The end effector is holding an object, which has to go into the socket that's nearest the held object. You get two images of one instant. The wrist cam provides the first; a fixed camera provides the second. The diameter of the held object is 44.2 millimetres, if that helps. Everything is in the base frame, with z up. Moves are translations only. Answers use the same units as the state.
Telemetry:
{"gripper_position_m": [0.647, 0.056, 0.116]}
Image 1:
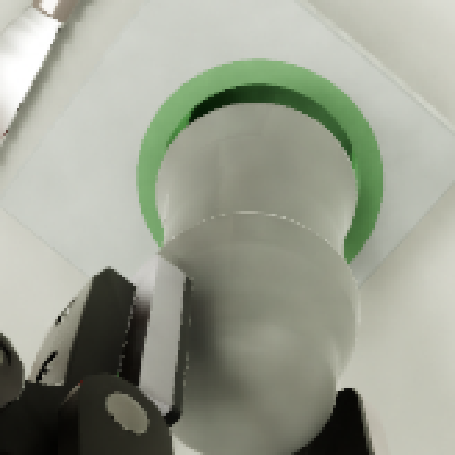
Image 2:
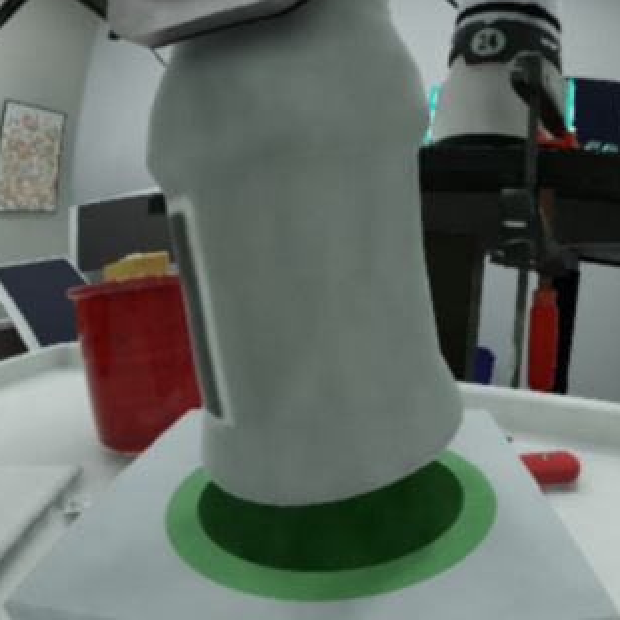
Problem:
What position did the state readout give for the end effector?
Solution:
[0.647, 0.056, 0.116]
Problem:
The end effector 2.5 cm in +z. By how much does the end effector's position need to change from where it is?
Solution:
[0.000, 0.000, 0.025]
